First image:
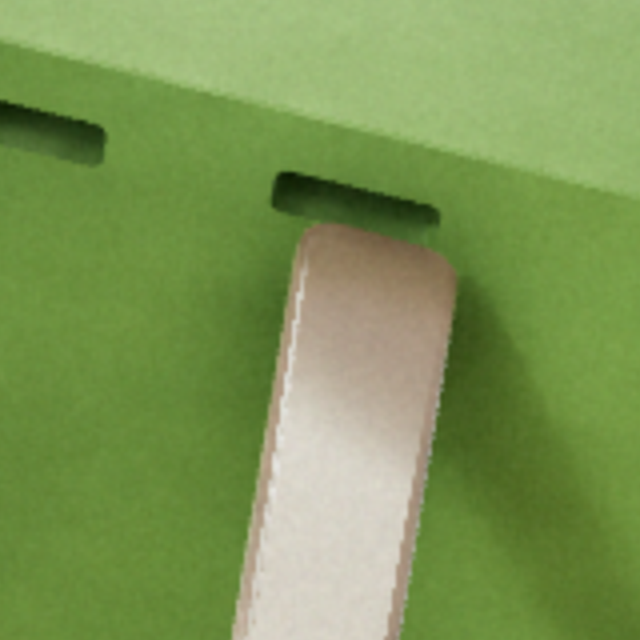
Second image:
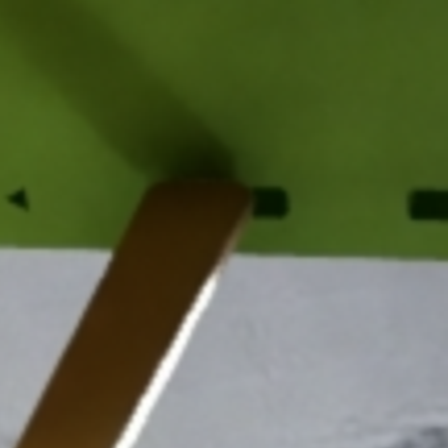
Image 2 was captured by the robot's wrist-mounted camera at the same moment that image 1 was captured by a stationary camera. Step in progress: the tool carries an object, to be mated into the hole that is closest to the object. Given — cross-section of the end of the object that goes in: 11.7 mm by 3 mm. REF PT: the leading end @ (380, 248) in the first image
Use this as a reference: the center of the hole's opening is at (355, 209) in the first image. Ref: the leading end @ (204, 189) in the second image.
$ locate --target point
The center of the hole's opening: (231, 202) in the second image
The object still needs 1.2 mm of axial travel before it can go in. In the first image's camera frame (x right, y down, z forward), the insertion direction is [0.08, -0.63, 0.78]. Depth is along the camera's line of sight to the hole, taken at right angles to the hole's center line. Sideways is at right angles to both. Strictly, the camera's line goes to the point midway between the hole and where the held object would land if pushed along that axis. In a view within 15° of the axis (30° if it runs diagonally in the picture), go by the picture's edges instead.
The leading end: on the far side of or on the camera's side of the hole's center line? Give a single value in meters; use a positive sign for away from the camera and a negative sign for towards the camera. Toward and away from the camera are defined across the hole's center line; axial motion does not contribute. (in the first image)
+0.002
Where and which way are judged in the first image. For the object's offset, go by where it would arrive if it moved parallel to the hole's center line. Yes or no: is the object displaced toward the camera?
No
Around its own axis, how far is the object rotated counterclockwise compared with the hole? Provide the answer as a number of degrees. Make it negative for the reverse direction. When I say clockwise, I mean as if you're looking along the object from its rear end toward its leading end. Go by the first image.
-2.0
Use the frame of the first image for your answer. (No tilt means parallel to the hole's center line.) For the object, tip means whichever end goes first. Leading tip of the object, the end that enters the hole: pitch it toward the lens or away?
Toward the lens
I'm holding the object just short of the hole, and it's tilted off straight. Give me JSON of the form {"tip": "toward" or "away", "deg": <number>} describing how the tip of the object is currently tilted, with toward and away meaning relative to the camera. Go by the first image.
{"tip": "away", "deg": 1.6}
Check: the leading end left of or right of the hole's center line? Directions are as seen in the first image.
right
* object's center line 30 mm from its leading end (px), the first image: (334, 522)
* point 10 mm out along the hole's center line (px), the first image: (340, 287)
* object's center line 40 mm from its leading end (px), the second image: (92, 405)
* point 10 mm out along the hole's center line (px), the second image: (208, 244)
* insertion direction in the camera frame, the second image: [0.35, -0.47, 0.81]
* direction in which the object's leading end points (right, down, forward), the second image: [0.33, -0.49, 0.80]
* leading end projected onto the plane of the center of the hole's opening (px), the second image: (207, 185)
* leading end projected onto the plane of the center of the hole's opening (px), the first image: (381, 239)
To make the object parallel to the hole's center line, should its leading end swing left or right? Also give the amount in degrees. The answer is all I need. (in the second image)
right, 1.2°
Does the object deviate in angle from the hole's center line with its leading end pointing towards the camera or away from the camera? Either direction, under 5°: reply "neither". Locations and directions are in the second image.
neither
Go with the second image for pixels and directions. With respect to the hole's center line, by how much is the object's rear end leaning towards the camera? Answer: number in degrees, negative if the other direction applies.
-1.2
